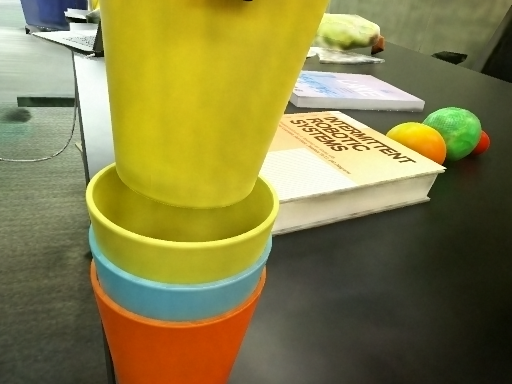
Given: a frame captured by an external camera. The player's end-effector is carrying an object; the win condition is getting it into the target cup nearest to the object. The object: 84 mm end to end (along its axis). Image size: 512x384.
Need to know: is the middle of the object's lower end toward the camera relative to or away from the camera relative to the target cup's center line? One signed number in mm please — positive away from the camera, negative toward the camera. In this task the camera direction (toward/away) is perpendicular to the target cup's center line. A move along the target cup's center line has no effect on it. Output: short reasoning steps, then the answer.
Bottom at (186, 175), target cup at (186, 189)
Gap along the axis ≈ 6.7 mm
Pushed straight in, it lands at (185, 189)
Its miss has a component of 0.5 px away from the camera
Scale that way ≈ 1.15 px/mm
Offset = 0.5 / 1.15 = 0.4 mm
Final answer: 0.4

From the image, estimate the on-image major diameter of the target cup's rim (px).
180 px

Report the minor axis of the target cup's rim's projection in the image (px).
87 px

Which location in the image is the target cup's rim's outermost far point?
(189, 153)

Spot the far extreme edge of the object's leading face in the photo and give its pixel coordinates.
(188, 148)

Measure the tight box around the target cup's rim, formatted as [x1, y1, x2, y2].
[93, 153, 273, 240]

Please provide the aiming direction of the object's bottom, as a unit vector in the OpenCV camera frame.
[-0.21, 0.87, 0.46]

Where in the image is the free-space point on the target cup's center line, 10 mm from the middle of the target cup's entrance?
(188, 168)

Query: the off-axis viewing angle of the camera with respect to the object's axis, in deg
63°

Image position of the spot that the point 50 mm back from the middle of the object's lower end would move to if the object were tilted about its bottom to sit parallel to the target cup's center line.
(195, 50)
